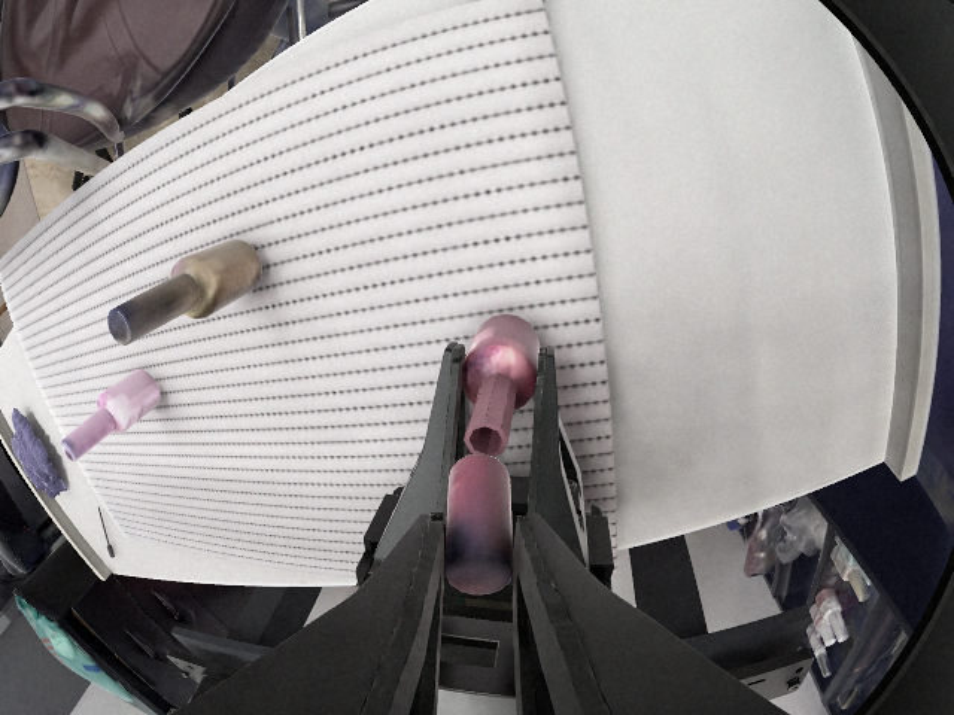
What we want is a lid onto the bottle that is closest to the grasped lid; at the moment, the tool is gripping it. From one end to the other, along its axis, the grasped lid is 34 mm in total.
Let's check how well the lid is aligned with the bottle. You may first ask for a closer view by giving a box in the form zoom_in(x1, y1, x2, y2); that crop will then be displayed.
zoom_in(340, 370, 600, 630)
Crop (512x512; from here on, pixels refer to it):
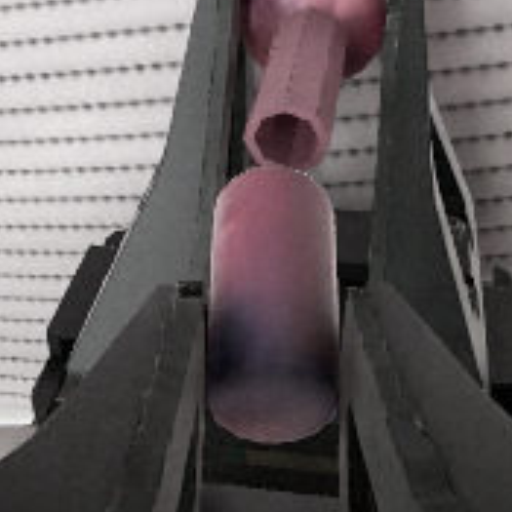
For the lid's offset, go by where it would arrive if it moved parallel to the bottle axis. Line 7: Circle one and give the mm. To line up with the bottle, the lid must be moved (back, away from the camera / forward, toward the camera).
Forward, toward the camera, 4.8 mm
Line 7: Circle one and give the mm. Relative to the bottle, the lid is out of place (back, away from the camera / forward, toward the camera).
Back, away from the camera, 4.8 mm
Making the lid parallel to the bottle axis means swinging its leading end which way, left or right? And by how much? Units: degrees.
Right, 8°
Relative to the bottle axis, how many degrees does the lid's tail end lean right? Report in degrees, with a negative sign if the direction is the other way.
+8
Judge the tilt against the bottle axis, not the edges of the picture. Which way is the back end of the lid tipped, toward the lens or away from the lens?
Toward the lens
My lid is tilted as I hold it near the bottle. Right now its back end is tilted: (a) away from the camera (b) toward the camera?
b
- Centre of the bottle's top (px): (286, 140)
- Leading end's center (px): (273, 212)
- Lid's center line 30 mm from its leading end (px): (273, 381)
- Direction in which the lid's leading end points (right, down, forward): [0.01, -0.39, 0.92]
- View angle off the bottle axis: 36°
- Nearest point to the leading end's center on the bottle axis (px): (276, 185)
